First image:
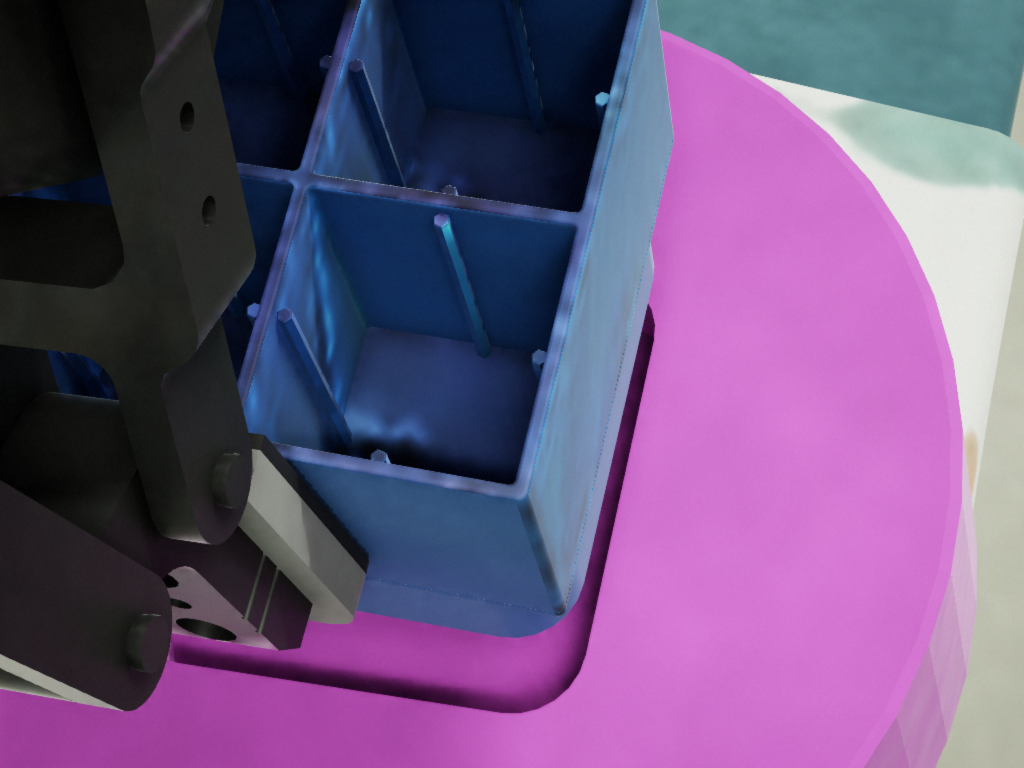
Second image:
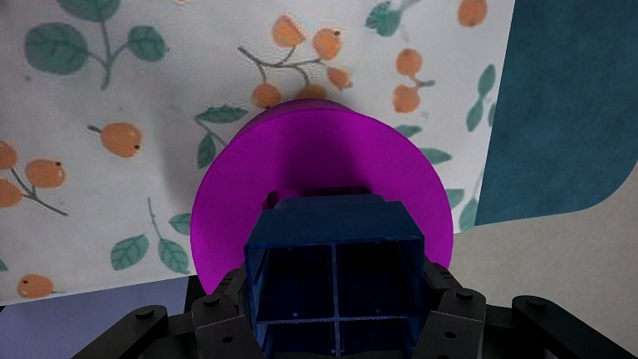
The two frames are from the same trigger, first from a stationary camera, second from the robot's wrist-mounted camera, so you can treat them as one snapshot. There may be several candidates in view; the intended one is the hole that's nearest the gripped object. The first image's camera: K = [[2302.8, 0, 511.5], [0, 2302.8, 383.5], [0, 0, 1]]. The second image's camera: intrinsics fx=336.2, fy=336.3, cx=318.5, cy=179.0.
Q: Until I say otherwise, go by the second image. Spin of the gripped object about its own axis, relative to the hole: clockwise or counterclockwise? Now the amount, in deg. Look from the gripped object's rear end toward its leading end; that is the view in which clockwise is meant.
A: Clockwise, 1°

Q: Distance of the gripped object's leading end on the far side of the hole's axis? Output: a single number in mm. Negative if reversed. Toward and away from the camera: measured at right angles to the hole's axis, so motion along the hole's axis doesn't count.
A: +0.4

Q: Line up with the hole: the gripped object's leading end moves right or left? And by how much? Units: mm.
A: Left, 6.5 mm

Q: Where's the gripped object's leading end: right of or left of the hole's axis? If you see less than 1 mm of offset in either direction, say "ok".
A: Right

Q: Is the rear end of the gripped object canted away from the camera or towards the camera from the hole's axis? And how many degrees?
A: Away, 6°
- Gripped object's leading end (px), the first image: (394, 392)
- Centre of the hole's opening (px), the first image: (393, 465)
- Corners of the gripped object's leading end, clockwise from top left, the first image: (238, 163), (666, 224), (569, 650), (112, 566)
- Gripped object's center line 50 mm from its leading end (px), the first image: (311, 199)
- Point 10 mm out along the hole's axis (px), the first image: (372, 433)
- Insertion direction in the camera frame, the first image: [0.22, 0.43, 0.88]
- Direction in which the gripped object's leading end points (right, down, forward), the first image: [0.13, 0.41, 0.90]
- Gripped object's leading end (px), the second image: (333, 248)
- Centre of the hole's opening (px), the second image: (320, 242)
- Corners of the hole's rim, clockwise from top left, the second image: (260, 191), (374, 184), (377, 291), (270, 296)
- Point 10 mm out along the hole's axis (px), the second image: (320, 249)
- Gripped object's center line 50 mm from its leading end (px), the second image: (336, 310)
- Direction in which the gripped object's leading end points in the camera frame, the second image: [0.02, -0.27, 0.96]
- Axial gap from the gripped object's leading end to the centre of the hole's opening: 8.2 mm
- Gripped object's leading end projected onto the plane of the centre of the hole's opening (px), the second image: (332, 243)
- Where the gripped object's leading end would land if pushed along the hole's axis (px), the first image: (410, 419)
